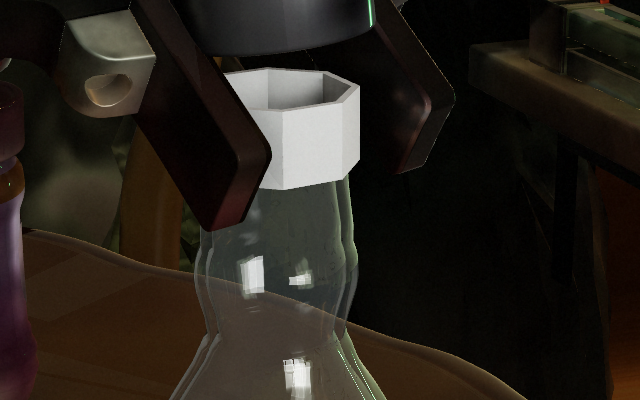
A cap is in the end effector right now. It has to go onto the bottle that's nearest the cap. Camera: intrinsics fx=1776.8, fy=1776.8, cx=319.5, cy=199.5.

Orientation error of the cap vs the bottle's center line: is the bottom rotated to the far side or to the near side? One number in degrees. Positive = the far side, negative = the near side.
-4
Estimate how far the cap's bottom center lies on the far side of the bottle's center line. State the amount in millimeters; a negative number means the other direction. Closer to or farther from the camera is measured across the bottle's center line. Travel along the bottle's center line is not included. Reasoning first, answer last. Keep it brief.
Bottom at (277, 36), bottle at (274, 88)
Gap along the axis ≈ 9.4 mm
Pushed straight on, it lands at (278, 88)
Its miss has a component of 0.5 px to the near side
Scale that way ≈ 1.48 px/mm
Offset = 0.5 / 1.48 = 0.3 mm
Final answer: -0.3
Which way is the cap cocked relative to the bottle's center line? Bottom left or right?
Right
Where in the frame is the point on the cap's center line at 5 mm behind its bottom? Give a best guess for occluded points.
(274, 8)
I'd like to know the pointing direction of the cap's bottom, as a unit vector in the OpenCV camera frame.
[0.12, 0.96, 0.26]
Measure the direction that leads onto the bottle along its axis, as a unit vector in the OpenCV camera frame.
[0.00, 0.95, 0.32]
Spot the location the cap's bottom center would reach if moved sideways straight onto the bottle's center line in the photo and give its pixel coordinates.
(273, 36)
